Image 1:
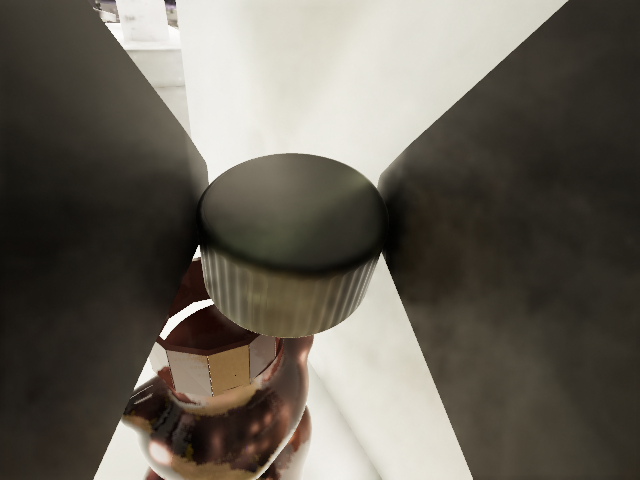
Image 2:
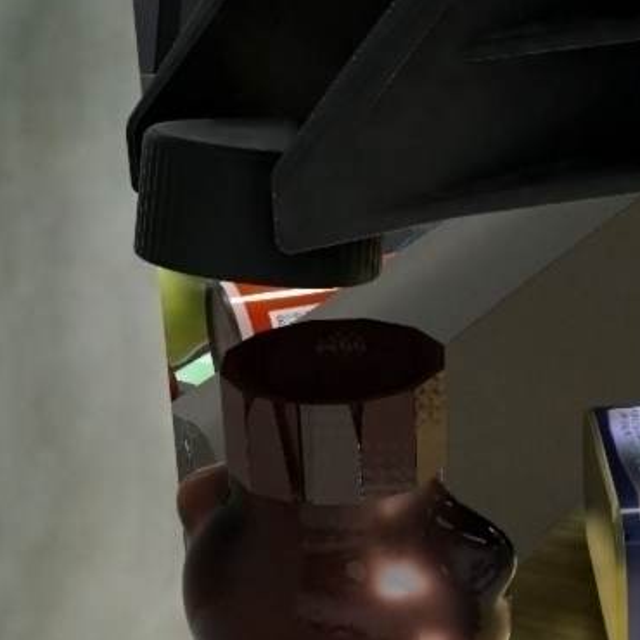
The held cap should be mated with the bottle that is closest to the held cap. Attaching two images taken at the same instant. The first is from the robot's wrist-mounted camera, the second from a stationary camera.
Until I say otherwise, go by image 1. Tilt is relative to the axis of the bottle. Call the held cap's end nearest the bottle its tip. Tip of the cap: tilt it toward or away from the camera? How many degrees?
Toward, 11.0°

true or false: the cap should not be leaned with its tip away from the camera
true

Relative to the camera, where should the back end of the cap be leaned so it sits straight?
Away from the camera

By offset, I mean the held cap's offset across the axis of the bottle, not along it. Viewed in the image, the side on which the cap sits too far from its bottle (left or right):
Right
